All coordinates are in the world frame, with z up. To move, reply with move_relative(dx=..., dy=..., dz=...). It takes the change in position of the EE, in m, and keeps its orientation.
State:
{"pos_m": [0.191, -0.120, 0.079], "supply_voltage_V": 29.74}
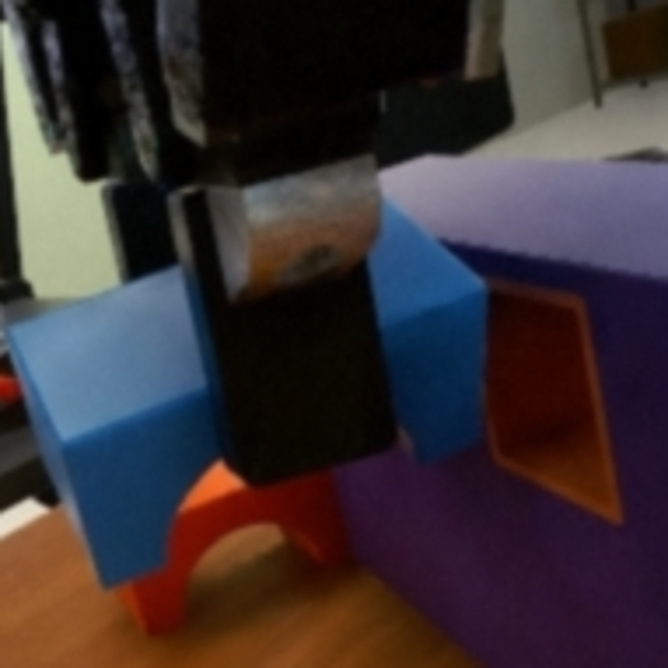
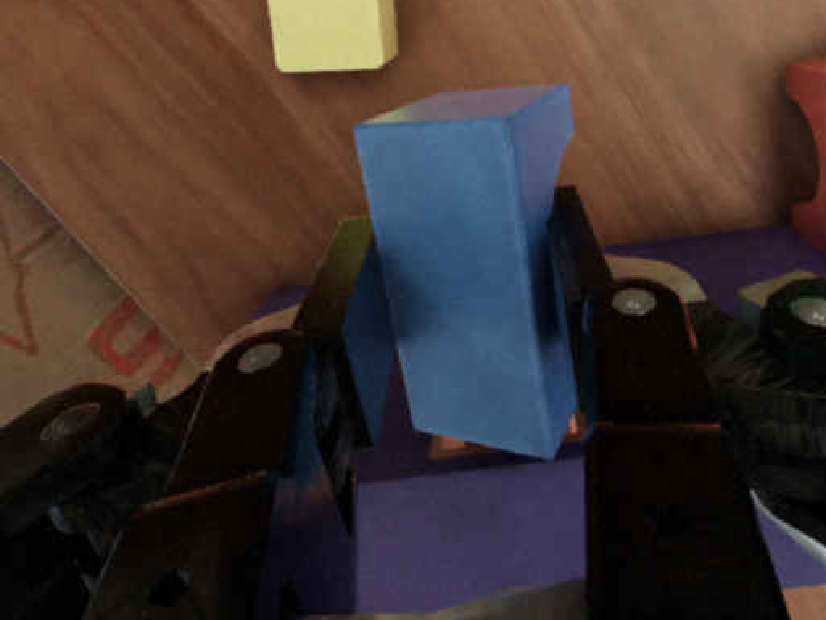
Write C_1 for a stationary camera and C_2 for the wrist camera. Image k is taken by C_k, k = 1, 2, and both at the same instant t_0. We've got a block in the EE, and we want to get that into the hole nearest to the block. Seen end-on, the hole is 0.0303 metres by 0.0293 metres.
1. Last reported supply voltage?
29.74 V
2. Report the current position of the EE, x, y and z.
[0.191, -0.120, 0.079]
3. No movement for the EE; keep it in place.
move_relative(dx=0.000, dy=0.000, dz=0.000)
